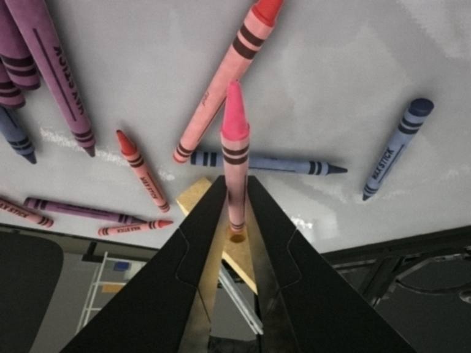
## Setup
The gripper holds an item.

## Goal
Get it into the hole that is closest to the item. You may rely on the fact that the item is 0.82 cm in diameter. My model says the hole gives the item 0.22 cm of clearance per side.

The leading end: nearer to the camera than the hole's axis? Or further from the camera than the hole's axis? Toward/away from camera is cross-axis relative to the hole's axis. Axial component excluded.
further
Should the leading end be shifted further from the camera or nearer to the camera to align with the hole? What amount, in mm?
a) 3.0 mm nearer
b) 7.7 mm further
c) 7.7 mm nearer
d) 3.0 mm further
a
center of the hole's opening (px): [237, 232]
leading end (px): [237, 226]
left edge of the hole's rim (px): [226, 232]
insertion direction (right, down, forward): [0.03, 0.52, 0.85]
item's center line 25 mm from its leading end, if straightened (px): [236, 209]
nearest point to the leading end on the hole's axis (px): [237, 231]
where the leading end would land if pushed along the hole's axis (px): [237, 227]
